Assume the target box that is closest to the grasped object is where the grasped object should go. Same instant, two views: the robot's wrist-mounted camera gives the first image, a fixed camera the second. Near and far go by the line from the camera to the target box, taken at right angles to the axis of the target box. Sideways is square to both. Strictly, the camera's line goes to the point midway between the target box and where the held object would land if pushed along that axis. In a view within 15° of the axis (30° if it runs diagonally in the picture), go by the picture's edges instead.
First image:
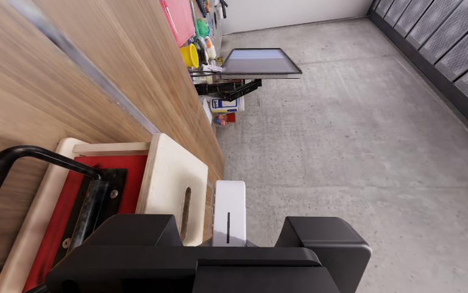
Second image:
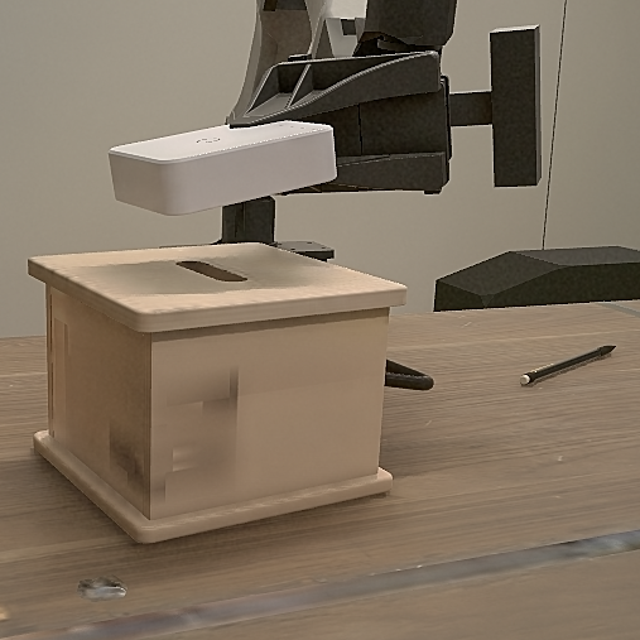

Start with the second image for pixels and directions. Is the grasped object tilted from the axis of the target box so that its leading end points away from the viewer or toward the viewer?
away
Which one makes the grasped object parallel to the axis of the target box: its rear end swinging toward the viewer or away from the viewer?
away
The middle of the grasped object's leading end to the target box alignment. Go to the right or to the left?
left
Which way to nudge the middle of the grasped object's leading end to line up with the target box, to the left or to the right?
left
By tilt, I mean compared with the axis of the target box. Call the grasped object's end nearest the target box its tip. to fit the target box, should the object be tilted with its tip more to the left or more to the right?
left
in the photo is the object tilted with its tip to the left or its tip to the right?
right
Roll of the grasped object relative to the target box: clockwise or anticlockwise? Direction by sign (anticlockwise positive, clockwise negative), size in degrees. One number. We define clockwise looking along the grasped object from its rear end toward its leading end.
-1
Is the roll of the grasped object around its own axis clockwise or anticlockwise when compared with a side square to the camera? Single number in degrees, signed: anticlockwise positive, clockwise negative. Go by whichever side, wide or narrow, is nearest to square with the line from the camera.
28
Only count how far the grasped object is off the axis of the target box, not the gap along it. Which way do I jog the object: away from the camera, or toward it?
toward
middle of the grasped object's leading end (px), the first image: [216, 220]
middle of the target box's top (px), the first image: [186, 212]
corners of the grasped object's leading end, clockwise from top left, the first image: [214, 178], [219, 188], [217, 248], [207, 287]
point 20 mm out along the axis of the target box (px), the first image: [201, 212]
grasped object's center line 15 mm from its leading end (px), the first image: [229, 220]
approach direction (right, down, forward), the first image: [-0.99, 0.03, 0.13]
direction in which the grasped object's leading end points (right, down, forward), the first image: [-1.00, -0.03, -0.03]
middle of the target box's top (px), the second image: [210, 270]
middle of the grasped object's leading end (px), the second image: [225, 190]
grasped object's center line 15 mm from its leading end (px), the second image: [221, 161]
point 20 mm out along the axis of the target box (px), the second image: [210, 233]
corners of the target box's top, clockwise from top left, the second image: [23, 256], [258, 241], [413, 286], [140, 313]
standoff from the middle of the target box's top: 41 mm
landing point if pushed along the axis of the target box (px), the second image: [223, 267]
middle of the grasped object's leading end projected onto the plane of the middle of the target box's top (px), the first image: [181, 219]
